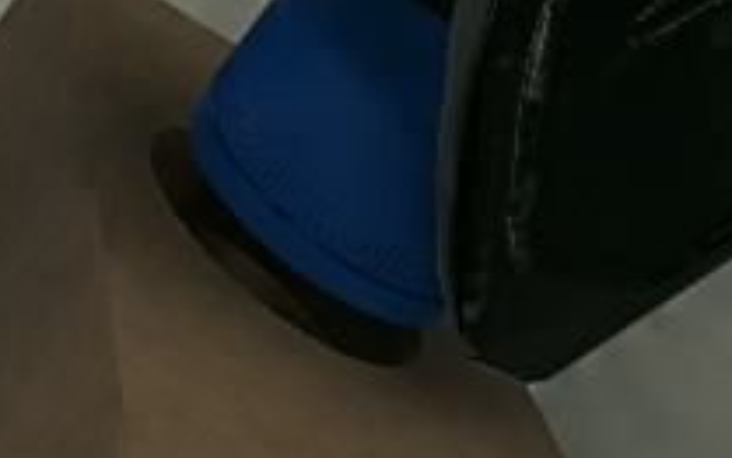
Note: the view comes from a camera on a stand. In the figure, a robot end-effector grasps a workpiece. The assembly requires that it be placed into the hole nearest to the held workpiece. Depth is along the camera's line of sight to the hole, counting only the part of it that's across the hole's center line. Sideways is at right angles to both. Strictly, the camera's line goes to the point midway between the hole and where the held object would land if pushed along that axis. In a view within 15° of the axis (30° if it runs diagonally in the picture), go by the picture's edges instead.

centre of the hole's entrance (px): (288,241)
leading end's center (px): (328,203)
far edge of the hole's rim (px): (322,202)
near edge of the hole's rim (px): (245,289)
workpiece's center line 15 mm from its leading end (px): (434,73)
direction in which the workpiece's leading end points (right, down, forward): [-0.52, 0.72, 0.46]
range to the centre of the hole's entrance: 12.4 cm
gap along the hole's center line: 4.9 mm
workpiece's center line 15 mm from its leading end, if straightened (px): (441,73)
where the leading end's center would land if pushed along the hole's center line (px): (293,243)

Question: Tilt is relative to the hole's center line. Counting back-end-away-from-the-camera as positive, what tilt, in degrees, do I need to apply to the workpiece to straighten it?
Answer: 5 degrees

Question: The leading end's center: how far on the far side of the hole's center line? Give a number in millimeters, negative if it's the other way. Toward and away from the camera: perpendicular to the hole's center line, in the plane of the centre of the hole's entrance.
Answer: 0.3
